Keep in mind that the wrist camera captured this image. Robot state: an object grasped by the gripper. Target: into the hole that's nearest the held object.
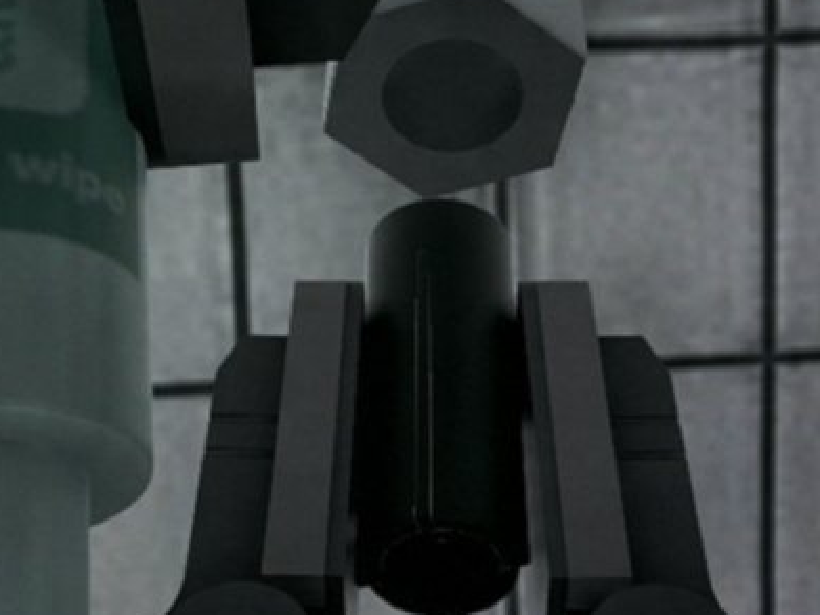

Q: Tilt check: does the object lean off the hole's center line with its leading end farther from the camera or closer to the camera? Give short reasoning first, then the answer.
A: If it were straight, the object would be seen about 43° from end-on
It's seen about 41° from end-on
Its back end leans 43 - 41 = 2° closer to the camera, so its leading end points farther from the camera
So: farther
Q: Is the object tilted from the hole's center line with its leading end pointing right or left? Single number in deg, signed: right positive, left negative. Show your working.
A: Leading end at (439, 253)
30 mm back along its center line: (440, 469)
If it were straight, that would be at (442, 475)
The difference has a component of 1.6 px left
At about 10.87 px/mm, that's 1.6 / 10.87 = 0.1 mm
Its back end leans asin(0.1 / 30) = 0° that way
So: 0
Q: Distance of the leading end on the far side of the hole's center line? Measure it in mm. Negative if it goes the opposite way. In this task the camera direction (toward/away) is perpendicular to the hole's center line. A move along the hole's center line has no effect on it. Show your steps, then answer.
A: Leading end at (439, 253), hole at (452, 97)
Gap along the axis ≈ 23.4 mm
Pushed straight in, it lands at (437, 119)
Its miss has a component of 21.6 px farther from the camera
Scale that way ≈ 6.76 px/mm
Offset = 21.6 / 6.76 = 3.2 mm
So: 3.2
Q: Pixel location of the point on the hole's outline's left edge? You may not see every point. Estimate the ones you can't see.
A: (381, 98)
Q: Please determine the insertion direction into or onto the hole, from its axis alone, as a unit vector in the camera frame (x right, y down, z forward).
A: [0.03, -0.62, 0.78]
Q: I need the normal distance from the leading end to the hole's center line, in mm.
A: 3.7 mm
